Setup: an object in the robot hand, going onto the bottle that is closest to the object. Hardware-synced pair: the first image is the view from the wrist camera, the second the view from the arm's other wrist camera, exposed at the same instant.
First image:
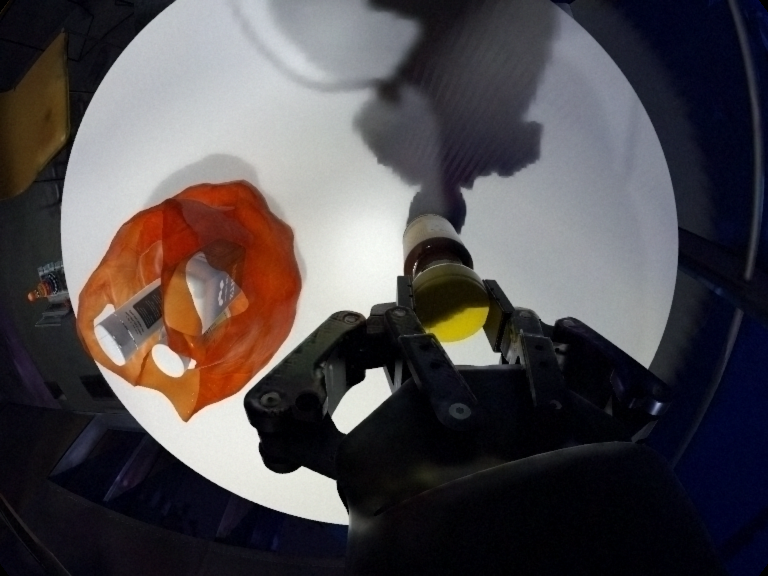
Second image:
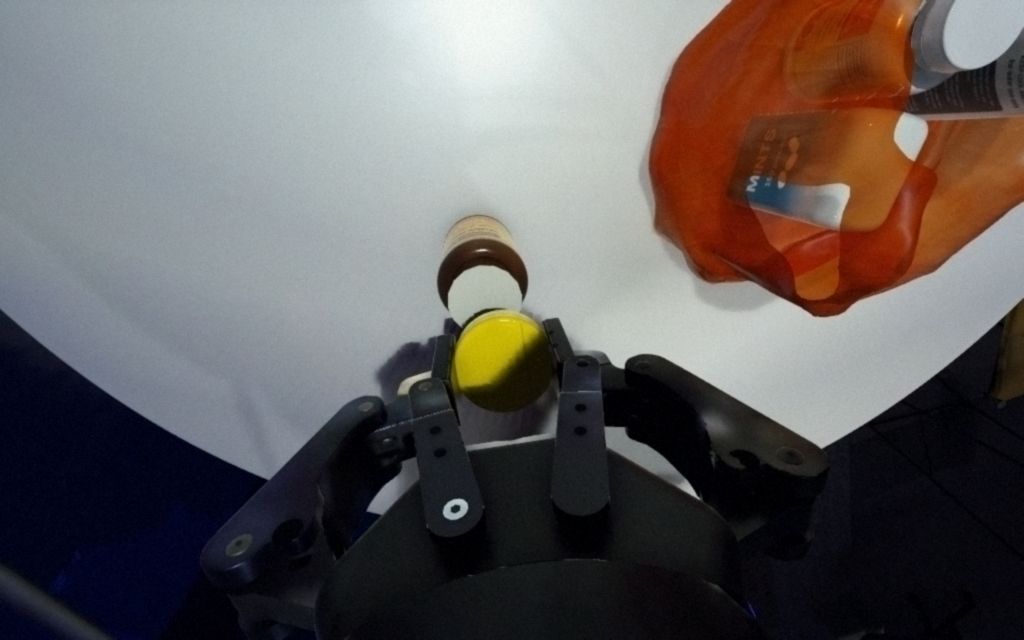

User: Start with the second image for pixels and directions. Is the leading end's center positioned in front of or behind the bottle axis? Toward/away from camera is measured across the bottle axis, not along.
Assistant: behind
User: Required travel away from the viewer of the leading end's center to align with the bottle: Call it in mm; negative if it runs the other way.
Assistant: -11.5
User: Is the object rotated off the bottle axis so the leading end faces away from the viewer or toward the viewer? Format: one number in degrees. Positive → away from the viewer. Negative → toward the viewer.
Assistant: 11.6
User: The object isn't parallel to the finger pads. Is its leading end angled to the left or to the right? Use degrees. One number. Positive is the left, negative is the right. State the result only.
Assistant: 0.3
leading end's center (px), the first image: [446, 296]
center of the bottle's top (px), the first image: [443, 287]
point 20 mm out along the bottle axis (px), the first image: [448, 301]
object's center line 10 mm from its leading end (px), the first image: [449, 308]
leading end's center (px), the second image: [502, 355]
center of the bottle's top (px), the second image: [485, 301]
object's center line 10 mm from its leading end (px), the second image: [503, 363]
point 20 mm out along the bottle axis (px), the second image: [486, 317]
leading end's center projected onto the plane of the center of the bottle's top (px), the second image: [497, 321]
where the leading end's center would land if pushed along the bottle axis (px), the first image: [438, 269]
